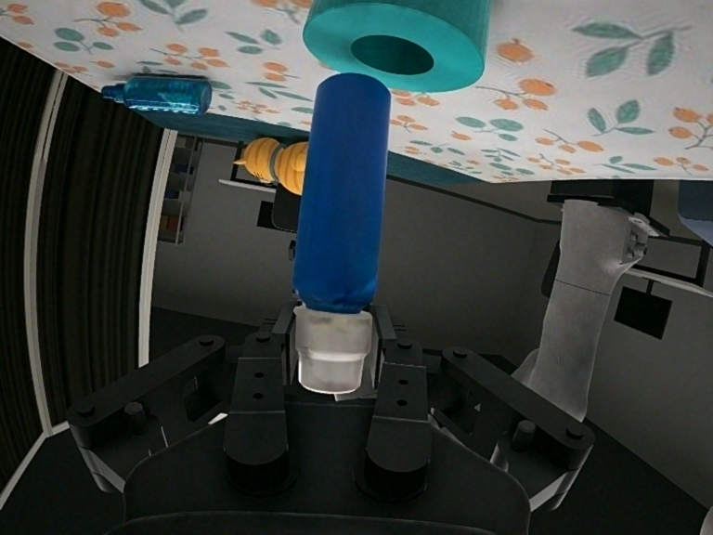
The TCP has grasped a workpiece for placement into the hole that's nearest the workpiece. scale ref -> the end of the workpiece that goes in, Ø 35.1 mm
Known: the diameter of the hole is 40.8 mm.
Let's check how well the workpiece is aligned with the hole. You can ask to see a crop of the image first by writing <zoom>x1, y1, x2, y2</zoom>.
<zoom>100, 0, 510, 410</zoom>
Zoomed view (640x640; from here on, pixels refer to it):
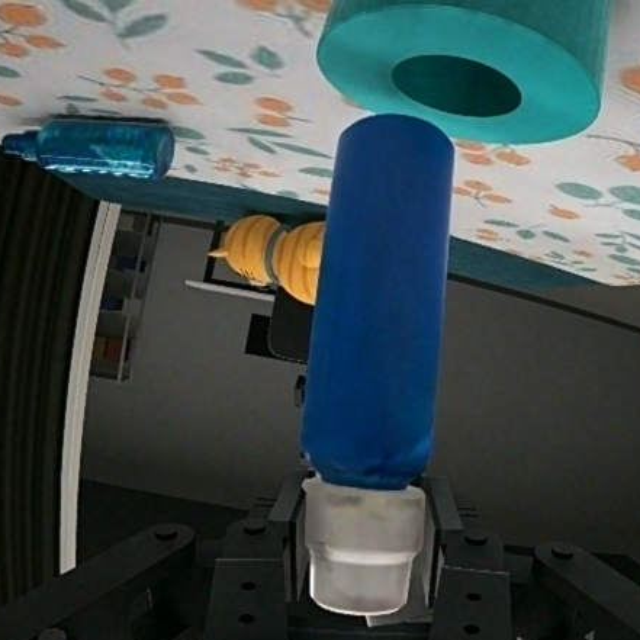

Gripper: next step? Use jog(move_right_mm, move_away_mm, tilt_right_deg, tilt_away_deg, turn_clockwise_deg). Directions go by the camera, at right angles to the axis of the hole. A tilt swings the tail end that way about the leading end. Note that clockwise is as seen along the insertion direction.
jog(13.9, -0.4, -6, 10, 0)

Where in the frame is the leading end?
(397, 141)

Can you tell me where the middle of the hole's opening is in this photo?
(456, 88)

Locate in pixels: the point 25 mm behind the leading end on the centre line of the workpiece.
(388, 214)

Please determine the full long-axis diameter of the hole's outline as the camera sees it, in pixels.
132 px

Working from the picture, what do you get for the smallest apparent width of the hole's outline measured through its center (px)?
57 px

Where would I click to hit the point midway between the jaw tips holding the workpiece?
(366, 512)

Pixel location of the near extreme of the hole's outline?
(466, 58)

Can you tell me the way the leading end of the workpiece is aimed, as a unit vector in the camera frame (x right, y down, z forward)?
[0.09, -1.00, 0.03]

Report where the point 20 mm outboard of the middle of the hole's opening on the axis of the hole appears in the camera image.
(444, 144)

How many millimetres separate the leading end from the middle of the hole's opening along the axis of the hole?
22 mm

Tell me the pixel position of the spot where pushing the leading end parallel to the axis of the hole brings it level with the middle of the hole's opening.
(412, 79)
